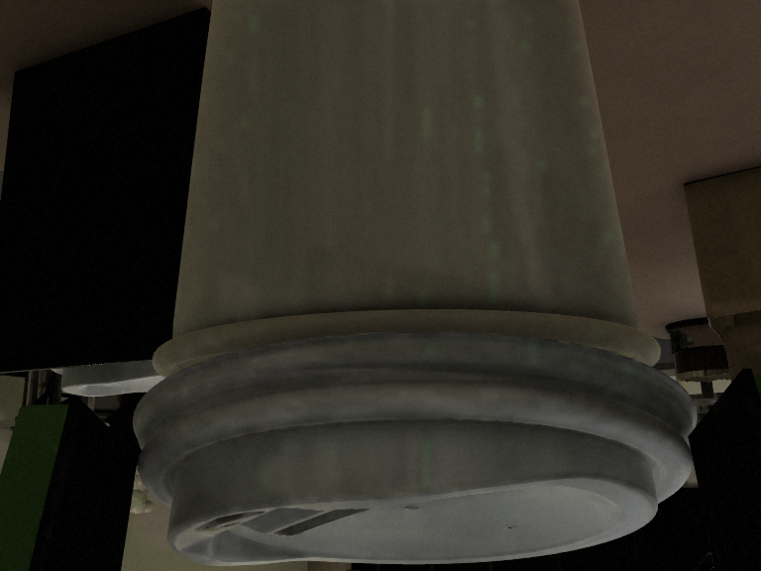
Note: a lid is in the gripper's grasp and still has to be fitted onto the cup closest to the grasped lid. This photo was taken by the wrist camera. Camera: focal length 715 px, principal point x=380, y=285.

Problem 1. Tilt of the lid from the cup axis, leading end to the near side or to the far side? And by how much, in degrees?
far side, 16 degrees
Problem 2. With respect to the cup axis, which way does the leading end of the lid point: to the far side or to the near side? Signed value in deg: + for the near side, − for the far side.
-16
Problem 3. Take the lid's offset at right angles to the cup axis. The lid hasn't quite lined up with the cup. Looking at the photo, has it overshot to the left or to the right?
It has overshot to the right.
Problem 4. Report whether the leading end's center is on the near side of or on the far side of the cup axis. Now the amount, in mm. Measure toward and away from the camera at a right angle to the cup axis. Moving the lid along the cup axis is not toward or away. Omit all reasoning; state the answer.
near side, 5.6 mm
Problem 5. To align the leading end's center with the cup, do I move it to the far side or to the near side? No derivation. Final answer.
far side
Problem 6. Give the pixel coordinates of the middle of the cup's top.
x=405, y=377
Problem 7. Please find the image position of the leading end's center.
x=410, y=446
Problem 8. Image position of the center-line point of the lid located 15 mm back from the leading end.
x=412, y=536
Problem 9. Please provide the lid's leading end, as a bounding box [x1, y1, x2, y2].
[134, 330, 696, 507]
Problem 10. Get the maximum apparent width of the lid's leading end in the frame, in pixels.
562 px
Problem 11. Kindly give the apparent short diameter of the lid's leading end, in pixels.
178 px
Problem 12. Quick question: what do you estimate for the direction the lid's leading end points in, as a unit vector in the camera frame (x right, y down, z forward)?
[0.00, -0.87, 0.50]
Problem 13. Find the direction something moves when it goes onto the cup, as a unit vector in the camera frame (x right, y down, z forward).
[-0.02, -0.97, 0.24]
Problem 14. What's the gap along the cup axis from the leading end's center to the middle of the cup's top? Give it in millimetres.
12.7 mm
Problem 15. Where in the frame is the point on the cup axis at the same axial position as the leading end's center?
x=406, y=447
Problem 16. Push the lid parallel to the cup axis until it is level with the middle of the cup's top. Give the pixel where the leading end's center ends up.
x=409, y=373
